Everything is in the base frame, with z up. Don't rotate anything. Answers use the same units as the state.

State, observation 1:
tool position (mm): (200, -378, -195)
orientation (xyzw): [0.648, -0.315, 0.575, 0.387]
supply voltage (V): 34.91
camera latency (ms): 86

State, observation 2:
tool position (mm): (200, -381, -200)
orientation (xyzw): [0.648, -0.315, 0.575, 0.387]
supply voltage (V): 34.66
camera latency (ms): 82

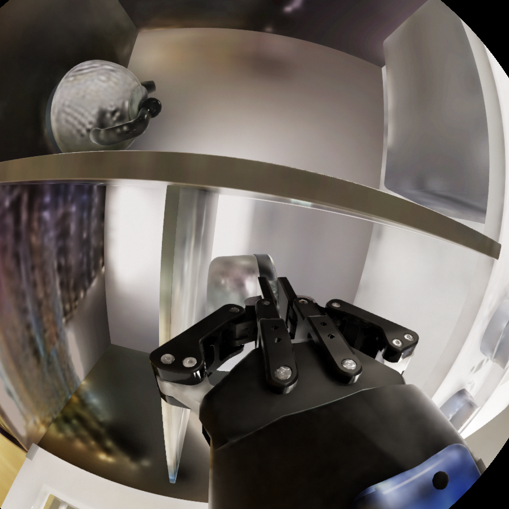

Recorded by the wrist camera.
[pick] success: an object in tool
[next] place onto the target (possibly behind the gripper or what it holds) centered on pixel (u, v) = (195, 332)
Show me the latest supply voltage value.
34.66 V
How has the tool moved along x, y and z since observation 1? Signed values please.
(0, -3, -5)
